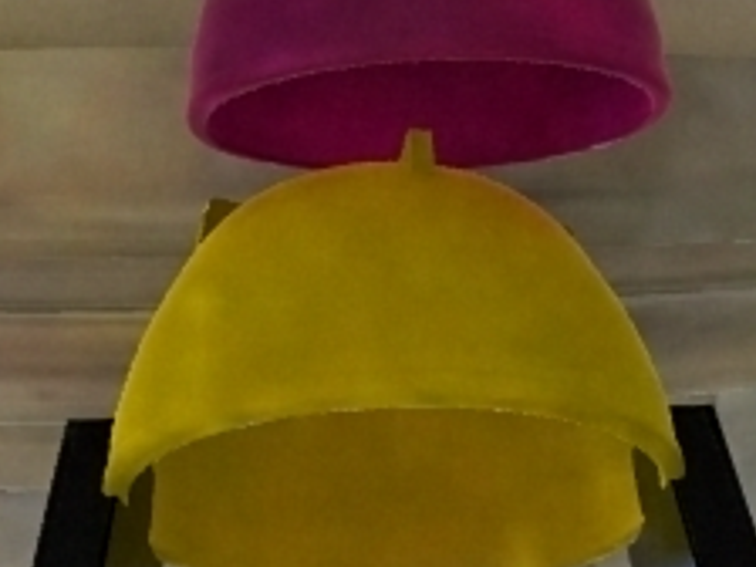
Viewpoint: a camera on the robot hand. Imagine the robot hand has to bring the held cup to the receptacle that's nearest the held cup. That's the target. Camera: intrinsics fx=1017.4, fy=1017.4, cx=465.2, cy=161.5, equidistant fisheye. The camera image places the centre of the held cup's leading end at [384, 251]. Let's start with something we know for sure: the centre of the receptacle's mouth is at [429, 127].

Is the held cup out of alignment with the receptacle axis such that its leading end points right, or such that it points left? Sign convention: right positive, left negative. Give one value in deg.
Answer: 0

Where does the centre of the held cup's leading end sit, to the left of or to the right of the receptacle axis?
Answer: left

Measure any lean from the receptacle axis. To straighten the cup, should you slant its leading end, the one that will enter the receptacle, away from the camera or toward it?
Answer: toward

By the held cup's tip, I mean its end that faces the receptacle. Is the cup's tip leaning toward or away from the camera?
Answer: It's leaning away from the camera.
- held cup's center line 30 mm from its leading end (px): [394, 486]
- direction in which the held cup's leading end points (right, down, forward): [-0.08, -0.76, 0.64]
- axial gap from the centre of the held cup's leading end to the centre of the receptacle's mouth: 14.9 mm
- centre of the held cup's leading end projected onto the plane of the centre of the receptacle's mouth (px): [379, 129]
